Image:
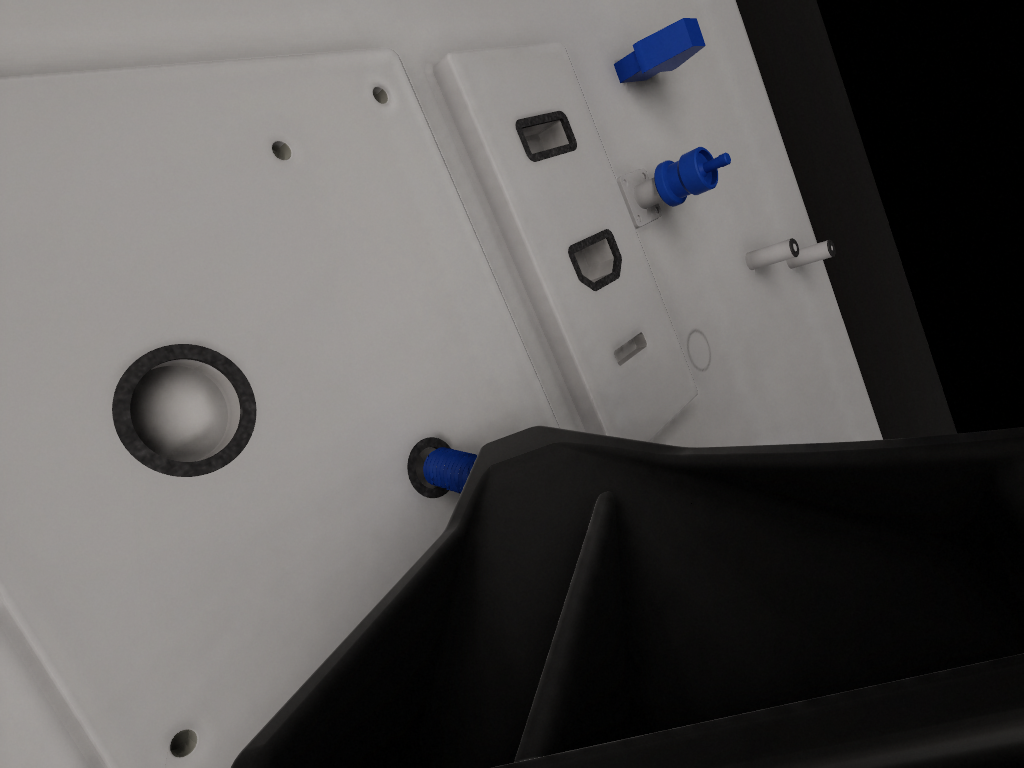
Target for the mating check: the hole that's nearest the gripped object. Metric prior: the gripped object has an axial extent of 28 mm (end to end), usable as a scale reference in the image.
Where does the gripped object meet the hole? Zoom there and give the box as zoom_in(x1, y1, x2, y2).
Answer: zoom_in(380, 420, 480, 520)
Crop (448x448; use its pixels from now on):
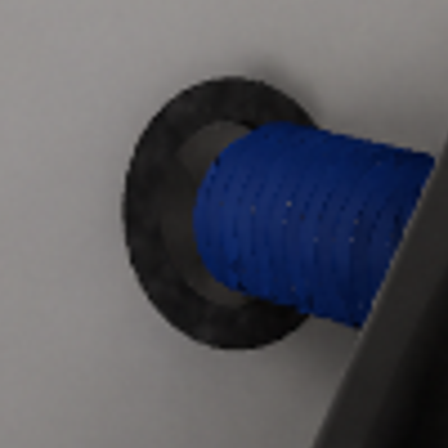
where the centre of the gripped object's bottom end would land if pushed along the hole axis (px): [236, 210]
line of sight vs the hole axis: 35°
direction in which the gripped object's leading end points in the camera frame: [-0.64, -0.05, 0.77]
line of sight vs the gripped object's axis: 35°
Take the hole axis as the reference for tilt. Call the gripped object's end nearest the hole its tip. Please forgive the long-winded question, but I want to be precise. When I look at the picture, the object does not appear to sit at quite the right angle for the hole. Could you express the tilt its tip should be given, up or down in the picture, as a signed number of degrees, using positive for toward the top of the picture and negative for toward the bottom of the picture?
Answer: -12°
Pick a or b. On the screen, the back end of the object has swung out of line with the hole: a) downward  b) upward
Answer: a
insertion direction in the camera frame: [-0.67, 0.16, 0.73]
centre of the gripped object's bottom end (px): [267, 207]
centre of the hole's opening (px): [238, 212]
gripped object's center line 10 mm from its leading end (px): [392, 241]
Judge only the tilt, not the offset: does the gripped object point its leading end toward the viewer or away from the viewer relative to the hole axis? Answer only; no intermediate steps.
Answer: away
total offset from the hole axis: 0.1 mm
